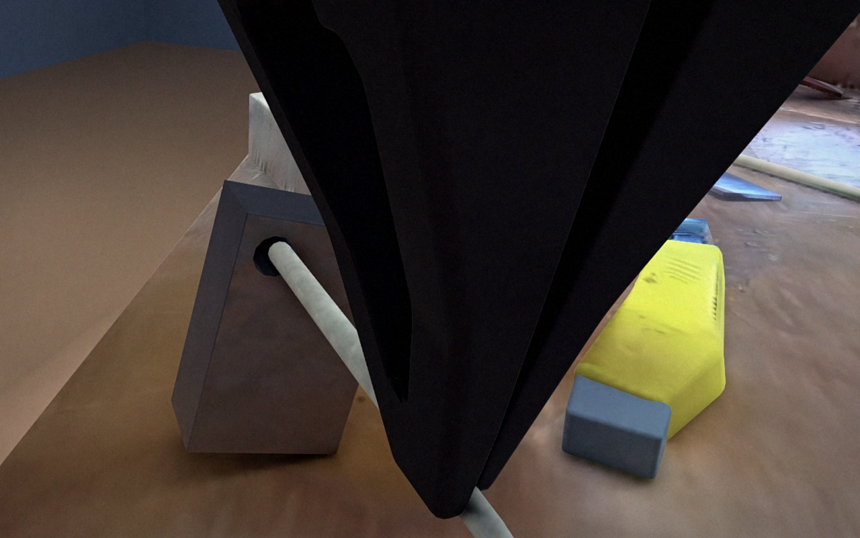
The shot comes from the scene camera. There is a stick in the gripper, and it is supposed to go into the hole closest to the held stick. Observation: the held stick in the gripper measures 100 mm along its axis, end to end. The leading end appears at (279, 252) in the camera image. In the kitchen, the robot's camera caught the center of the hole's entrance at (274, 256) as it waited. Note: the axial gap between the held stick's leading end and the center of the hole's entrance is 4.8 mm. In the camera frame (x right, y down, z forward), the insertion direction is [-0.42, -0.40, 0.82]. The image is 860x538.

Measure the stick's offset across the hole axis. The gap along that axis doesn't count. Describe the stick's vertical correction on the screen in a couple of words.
Move it down
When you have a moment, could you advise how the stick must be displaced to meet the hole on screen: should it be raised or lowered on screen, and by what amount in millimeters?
Lowered, 3.0 mm
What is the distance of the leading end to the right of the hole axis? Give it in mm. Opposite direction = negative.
-0.1
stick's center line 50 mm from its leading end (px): (371, 373)
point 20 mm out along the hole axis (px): (302, 297)
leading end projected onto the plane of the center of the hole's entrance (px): (273, 243)
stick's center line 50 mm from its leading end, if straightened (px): (365, 376)
